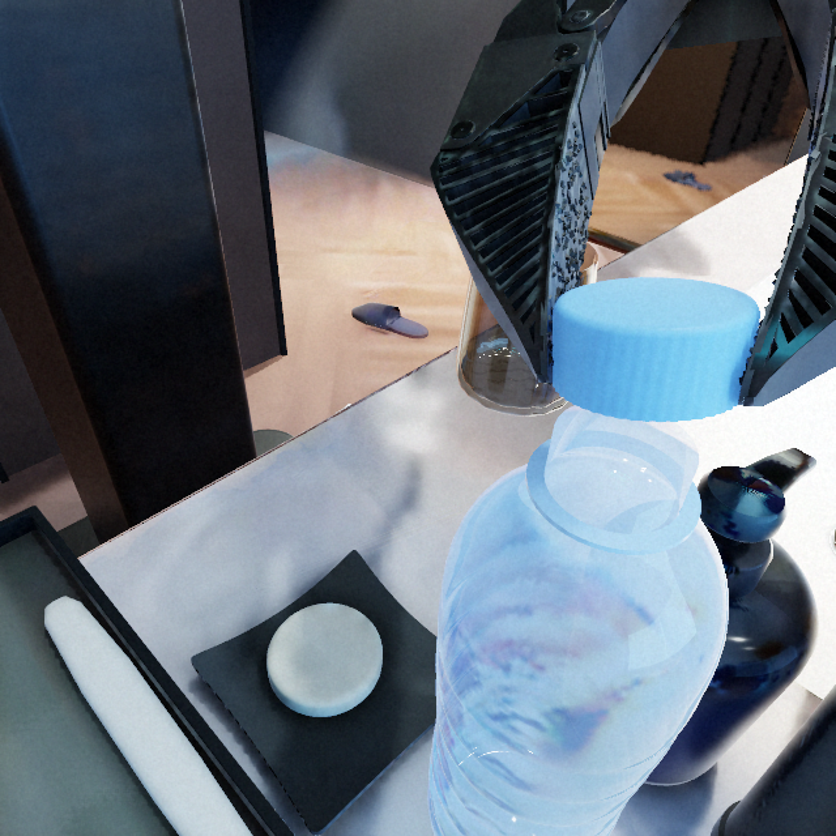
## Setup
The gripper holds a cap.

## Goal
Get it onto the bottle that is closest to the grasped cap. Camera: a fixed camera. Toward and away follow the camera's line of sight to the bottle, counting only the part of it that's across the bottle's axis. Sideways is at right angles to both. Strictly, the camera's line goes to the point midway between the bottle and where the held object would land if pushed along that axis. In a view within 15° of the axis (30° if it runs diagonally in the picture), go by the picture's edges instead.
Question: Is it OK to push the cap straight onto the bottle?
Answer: Not yet. Swing the cap's back end 11 deg right and 8 deg toward the camera, pivoting on its leading end. Then push it straight on.
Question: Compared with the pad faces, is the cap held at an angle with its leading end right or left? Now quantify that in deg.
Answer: 0 deg
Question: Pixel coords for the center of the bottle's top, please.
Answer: (624, 441)
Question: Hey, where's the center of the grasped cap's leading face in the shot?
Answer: (645, 381)
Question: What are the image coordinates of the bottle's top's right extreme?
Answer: (699, 463)
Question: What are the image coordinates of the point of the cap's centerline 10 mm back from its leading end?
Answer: (650, 323)
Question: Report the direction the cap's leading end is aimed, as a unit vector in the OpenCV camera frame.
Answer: [0.08, 0.90, 0.43]
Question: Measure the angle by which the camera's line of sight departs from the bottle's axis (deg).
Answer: 53 deg
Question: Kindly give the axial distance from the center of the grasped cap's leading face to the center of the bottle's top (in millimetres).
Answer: 12.9 mm
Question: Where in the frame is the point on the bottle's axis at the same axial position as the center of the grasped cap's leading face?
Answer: (643, 382)
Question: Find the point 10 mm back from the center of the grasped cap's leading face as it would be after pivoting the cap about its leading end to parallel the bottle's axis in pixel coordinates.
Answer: (662, 328)
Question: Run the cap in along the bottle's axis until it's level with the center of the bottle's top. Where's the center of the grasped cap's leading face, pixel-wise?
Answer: (626, 441)
